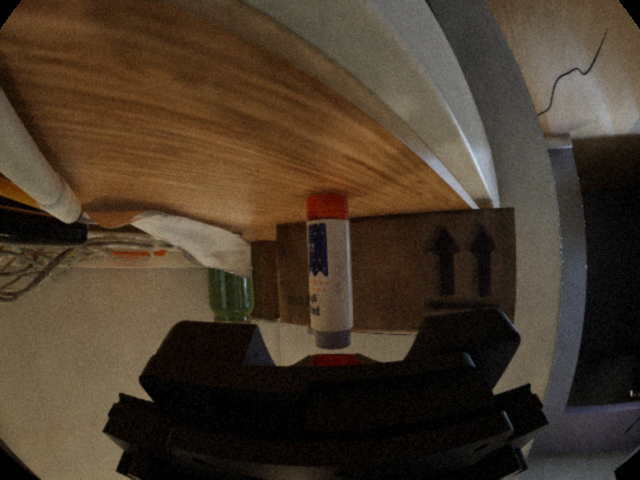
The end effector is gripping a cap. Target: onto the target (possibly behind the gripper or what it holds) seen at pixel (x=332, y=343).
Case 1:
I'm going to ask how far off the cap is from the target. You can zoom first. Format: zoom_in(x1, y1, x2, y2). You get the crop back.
zoom_in(280, 310, 380, 410)
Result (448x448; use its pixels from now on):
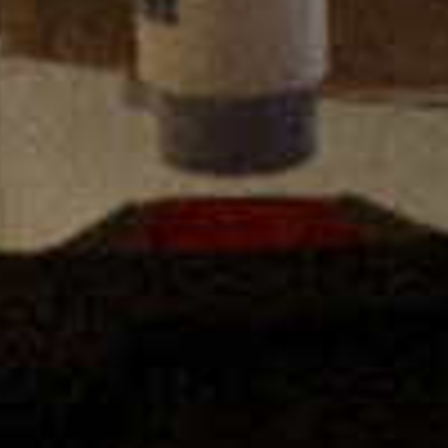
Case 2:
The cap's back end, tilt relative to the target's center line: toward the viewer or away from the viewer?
toward
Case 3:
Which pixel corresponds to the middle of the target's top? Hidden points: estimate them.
(236, 150)
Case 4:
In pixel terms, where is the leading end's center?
(240, 199)
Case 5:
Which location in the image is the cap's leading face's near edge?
(240, 202)
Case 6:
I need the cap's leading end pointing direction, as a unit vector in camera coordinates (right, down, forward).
[0.00, -0.92, 0.39]
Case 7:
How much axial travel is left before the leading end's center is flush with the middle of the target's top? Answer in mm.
7.3 mm
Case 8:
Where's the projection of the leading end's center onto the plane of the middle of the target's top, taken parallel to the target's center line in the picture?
(240, 150)
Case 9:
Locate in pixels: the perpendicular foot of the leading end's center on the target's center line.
(236, 199)
